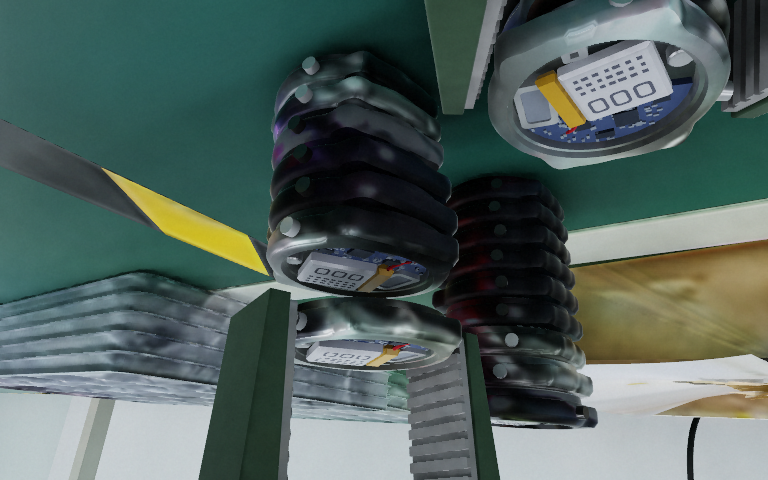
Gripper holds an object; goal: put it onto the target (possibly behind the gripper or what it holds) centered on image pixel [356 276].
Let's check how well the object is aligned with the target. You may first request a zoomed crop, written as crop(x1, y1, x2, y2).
crop(140, 110, 510, 480)
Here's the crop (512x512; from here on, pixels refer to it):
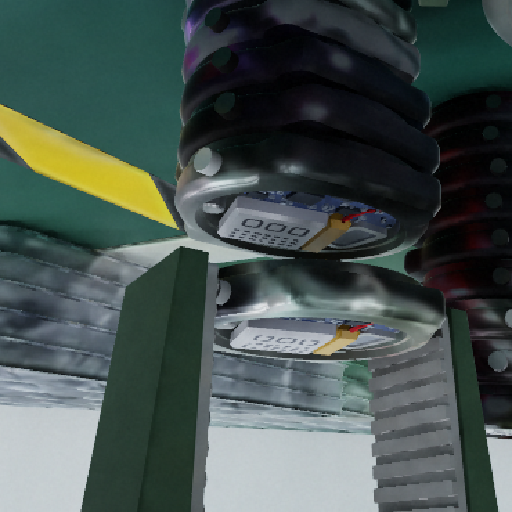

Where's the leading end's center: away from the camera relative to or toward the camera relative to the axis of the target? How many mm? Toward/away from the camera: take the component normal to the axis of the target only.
10.9 mm away

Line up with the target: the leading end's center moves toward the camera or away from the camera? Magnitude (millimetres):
10.9 mm toward

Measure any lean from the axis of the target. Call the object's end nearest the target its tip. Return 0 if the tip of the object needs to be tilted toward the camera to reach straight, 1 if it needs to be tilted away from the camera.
0

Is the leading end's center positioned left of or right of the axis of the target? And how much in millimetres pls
3.6 mm right

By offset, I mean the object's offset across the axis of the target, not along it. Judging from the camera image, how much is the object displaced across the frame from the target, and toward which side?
3.6 mm toward the right

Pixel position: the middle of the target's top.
[299, 230]

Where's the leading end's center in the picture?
[313, 291]

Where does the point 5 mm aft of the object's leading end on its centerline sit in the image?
[312, 317]

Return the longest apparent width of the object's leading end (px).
228

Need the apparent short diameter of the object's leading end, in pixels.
63

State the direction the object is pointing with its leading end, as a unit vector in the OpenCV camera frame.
[0.02, -0.91, 0.42]

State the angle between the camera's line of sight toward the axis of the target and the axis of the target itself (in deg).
72

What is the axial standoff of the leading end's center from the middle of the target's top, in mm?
8.2

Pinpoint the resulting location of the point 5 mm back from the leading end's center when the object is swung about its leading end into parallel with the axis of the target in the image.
[310, 317]

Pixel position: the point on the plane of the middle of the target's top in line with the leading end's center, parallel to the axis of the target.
[316, 249]

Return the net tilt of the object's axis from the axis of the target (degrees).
4
